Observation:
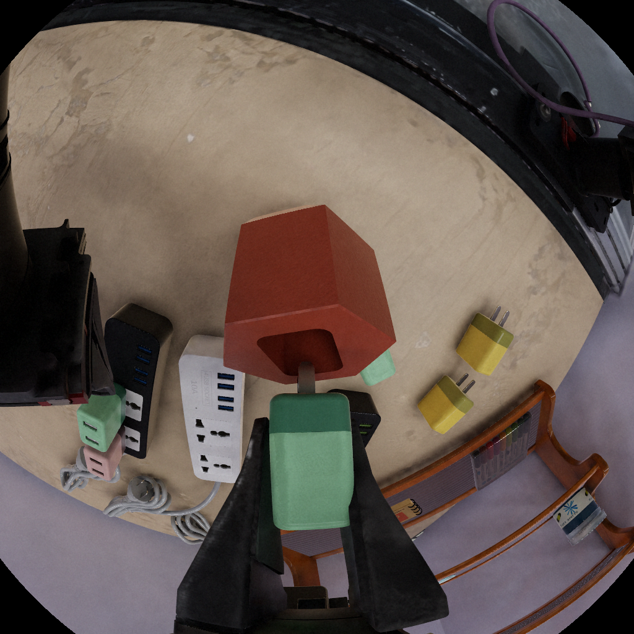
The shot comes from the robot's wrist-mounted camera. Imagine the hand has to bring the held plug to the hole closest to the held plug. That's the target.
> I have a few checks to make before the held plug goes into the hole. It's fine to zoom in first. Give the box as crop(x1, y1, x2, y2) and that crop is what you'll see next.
crop(120, 300, 410, 590)
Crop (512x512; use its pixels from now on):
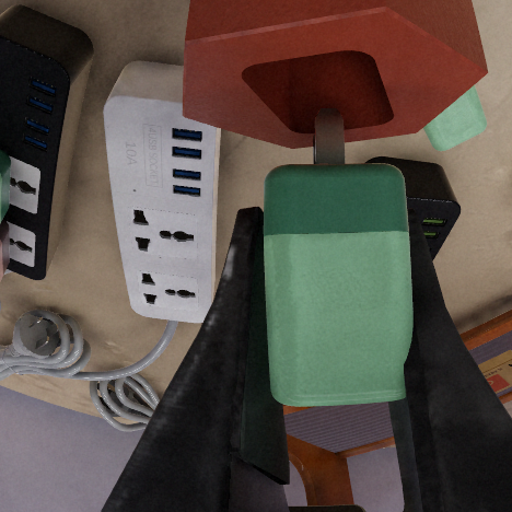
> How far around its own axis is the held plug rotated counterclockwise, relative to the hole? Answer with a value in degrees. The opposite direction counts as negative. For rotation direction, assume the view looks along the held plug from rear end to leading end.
-17.9
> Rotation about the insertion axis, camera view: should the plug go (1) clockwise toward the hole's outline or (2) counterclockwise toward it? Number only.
2
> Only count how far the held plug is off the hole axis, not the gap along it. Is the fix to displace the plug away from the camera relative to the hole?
No
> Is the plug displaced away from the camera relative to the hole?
Yes
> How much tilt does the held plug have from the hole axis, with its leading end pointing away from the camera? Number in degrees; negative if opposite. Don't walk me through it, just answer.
-0.9
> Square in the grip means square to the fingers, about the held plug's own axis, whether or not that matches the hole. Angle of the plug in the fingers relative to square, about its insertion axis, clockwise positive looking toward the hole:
+6.8°
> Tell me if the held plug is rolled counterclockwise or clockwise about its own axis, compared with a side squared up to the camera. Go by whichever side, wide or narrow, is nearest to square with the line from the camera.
Clockwise
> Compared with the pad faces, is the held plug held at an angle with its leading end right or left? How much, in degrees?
Left, 0.1°
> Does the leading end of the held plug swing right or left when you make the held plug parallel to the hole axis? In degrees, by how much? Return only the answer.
Left, 0.9°
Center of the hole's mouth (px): [325, 99]
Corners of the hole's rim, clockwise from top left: [231, 67], [369, 46], [396, 122], [295, 135]
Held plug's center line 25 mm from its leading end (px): [330, 223]
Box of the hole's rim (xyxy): [231, 46, 396, 135]
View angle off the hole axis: 66.2°
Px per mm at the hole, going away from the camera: 1.8
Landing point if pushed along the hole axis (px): [326, 107]
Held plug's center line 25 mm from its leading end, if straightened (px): [332, 223]
